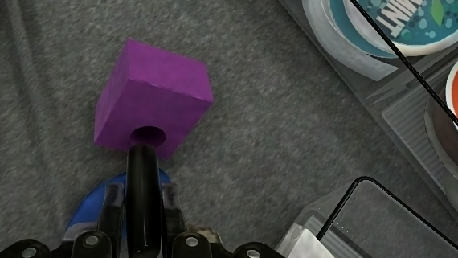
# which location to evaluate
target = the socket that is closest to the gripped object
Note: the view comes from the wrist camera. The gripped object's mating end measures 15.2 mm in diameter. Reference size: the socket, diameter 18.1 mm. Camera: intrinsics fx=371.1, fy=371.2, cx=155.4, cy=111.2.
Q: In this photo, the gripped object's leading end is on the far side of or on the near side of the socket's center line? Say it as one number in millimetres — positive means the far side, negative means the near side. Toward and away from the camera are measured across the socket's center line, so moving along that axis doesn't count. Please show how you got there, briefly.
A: Leading end at [142, 150], socket at [147, 137]
Gap along the axis ≈ 6.1 mm
Pushed straight in, it lands at [141, 141]
Its miss has a component of 2.8 px to the far side
Scale that way ≈ 1.26 px/mm
Offset = 2.8 / 1.26 = 2.2 mm
Answer: 2.2
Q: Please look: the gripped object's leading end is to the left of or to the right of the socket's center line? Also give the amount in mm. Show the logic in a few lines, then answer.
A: Leading end at [142, 150], socket at [147, 137]
Gap along the axis ≈ 6.1 mm
Pushed straight in, it lands at [141, 141]
Its miss has a component of 5.9 px left
Scale that way ≈ 2.02 px/mm
Offset = 5.9 / 2.02 = 2.9 mm
Answer: left, 2.9 mm
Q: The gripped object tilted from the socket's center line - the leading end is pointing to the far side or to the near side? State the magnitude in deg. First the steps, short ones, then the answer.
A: If it were straight, the gripped object would be seen about 53° from end-on
It's seen about 59° from end-on
Its back end leans 59 - 53 = 6° to the far side, so its leading end points to the near side
Answer: near side, 6 deg
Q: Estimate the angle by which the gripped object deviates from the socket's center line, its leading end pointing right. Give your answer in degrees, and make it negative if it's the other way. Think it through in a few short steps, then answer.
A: Leading end at [142, 150]
30 mm back along its center line: [143, 210]
If it were straight, that would be at [145, 207]
The difference has a component of 2.5 px left
At about 2.31 px/mm, that's 2.5 / 2.31 = 1.1 mm
Its back end leans asin(1.1 / 30) = 2° that way, so its leading end points right
Answer: 2
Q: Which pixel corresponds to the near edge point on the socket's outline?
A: [147, 126]
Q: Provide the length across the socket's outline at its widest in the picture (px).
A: 37 px
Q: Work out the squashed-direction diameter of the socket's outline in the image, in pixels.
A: 23 px
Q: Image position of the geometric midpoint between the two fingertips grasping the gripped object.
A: [143, 202]
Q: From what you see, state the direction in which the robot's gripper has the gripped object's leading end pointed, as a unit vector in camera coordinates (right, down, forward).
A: [-0.03, -0.80, 0.60]
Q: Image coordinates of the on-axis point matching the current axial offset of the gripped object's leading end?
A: [148, 147]
